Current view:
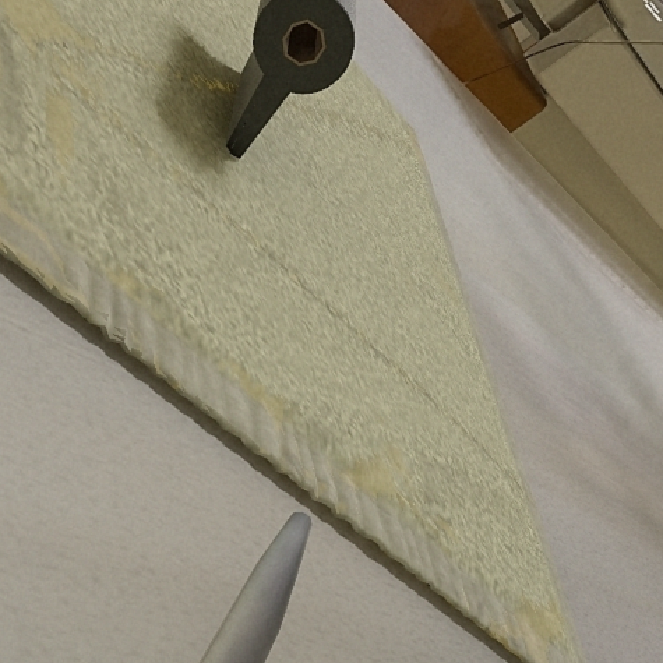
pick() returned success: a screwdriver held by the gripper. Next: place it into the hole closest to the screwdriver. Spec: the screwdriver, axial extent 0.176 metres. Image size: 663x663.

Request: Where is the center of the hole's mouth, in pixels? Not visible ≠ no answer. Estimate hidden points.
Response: (303, 42)
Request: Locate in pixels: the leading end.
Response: (302, 518)
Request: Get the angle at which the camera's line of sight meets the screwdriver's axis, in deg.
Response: 43°
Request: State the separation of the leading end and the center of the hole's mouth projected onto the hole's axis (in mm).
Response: 165 mm
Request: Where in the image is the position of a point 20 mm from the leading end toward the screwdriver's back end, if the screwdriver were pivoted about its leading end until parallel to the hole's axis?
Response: (294, 631)
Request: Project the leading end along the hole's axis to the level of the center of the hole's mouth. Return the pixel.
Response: (331, 55)
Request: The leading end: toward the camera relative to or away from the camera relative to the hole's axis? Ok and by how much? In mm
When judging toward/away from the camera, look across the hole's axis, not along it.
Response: away, 2 mm
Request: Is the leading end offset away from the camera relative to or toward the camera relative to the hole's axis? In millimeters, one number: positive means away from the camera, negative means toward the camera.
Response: +2
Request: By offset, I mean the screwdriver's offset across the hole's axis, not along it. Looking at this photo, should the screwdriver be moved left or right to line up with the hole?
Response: It should be moved left.
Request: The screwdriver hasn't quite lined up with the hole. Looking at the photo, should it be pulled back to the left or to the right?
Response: It should be pulled back to the left.
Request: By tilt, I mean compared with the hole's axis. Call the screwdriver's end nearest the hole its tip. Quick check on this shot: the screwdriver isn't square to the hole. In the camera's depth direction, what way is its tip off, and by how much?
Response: Toward the camera, 5°
